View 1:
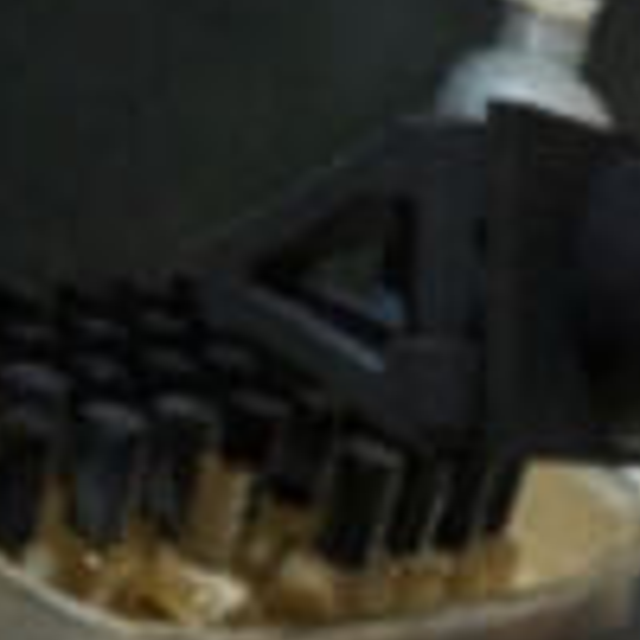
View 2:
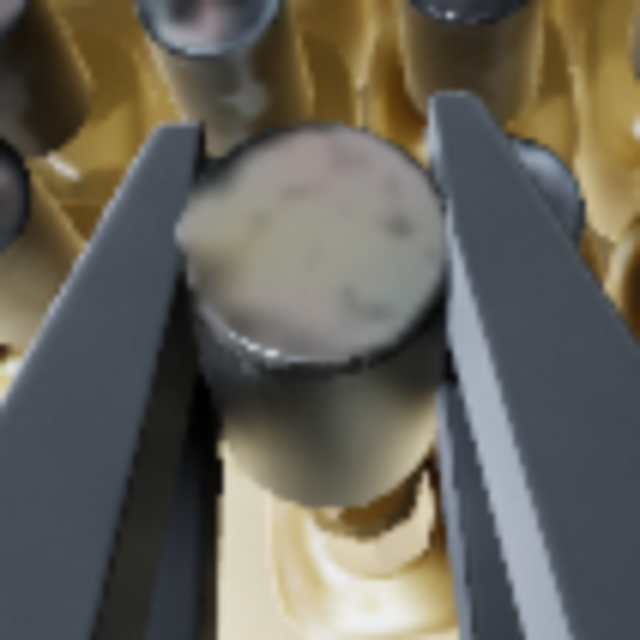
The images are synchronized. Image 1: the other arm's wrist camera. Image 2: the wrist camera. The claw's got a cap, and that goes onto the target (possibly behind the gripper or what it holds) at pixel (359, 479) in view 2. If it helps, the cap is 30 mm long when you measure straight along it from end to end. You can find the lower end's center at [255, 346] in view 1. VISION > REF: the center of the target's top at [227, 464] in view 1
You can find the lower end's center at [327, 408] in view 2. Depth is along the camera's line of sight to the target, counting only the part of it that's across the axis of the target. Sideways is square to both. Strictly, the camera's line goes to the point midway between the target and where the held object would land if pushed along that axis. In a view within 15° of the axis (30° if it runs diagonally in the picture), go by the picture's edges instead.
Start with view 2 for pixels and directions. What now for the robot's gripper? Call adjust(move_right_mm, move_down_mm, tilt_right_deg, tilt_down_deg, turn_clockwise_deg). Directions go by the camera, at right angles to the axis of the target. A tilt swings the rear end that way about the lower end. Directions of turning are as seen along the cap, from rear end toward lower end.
adjust(0.0, 0.1, -4, 6, 0)
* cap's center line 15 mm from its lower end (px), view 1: [267, 282]
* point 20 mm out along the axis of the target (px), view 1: [247, 385]
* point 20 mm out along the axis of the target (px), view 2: [339, 435]
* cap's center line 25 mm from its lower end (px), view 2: [317, 271]
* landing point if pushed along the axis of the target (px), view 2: [359, 478]
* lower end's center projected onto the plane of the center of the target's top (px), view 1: [227, 464]
